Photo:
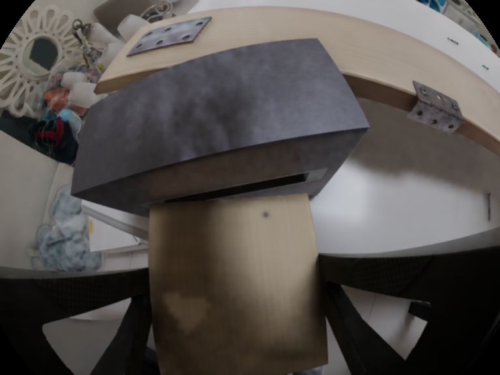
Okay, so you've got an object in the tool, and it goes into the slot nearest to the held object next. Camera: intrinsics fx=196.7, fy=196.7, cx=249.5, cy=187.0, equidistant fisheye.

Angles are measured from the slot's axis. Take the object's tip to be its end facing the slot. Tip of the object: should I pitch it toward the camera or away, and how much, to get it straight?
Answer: Toward, 6.1°

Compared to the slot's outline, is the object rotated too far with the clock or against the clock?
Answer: with

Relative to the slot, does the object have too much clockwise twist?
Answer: Yes.

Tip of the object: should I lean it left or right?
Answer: Left.
